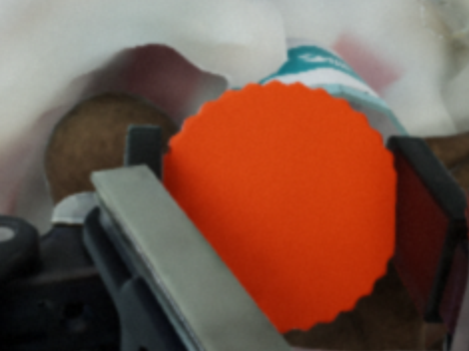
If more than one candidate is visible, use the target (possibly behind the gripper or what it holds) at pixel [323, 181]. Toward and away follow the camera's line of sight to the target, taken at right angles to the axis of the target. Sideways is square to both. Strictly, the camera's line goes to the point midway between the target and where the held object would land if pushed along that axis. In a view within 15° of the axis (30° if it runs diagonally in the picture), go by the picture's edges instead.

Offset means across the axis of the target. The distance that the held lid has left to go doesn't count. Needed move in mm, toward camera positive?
-10.5 mm
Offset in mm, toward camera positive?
10.5 mm
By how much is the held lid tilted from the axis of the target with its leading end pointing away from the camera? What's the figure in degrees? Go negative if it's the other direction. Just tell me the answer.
26
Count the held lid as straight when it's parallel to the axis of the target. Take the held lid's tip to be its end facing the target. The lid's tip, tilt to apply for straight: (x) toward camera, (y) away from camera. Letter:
x
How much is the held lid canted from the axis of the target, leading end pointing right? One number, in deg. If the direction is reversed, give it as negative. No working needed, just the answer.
-11
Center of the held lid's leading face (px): [272, 204]
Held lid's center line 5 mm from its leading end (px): [277, 205]
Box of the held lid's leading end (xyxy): [151, 84, 392, 326]
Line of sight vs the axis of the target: 31 deg
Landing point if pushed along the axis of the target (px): [260, 161]
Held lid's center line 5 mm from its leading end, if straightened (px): [276, 217]
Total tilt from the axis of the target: 28 deg
